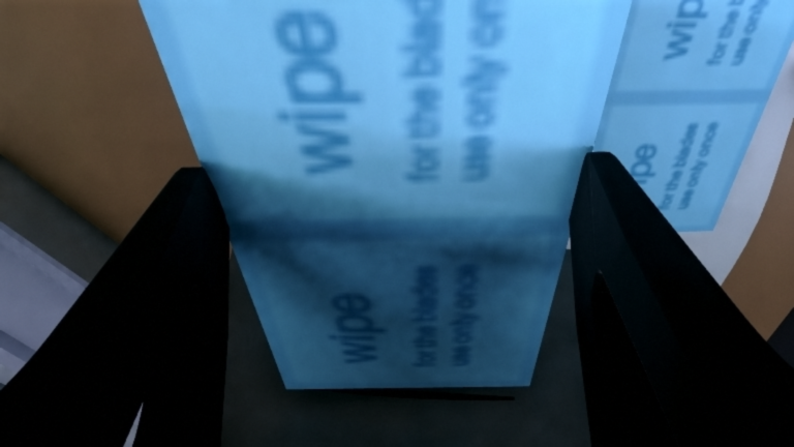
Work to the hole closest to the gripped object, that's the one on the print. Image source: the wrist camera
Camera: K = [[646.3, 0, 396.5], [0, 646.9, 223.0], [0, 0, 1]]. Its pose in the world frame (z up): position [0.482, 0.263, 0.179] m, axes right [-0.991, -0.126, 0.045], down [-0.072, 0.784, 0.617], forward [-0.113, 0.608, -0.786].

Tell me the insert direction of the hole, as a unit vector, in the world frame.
[0.00, 0.98, -0.22]
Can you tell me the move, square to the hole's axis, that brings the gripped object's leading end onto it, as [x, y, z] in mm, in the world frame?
[0.2, -0.4, -1.9]
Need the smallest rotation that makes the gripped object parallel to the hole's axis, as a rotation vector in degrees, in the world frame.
[0, -2, -10]
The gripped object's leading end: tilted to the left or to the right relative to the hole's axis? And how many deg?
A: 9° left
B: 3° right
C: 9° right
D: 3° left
C
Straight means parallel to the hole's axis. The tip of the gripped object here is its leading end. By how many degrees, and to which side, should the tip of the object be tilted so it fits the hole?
9° to the left
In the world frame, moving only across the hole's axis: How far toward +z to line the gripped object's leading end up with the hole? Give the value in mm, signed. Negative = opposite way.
-1.9
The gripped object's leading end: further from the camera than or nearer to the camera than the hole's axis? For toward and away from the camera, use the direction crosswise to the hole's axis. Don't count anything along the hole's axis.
Nearer
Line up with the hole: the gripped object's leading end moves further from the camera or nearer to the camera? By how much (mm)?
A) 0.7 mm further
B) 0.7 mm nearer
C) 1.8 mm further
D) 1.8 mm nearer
C
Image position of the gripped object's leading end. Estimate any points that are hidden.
(407, 386)
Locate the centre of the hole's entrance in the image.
(401, 393)
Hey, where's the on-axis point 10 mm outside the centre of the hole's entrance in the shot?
(407, 373)
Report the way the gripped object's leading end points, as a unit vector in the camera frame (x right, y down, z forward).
[0.04, 0.64, 0.77]
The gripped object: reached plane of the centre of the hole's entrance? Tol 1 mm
No
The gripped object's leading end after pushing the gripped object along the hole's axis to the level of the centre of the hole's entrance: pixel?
(402, 402)
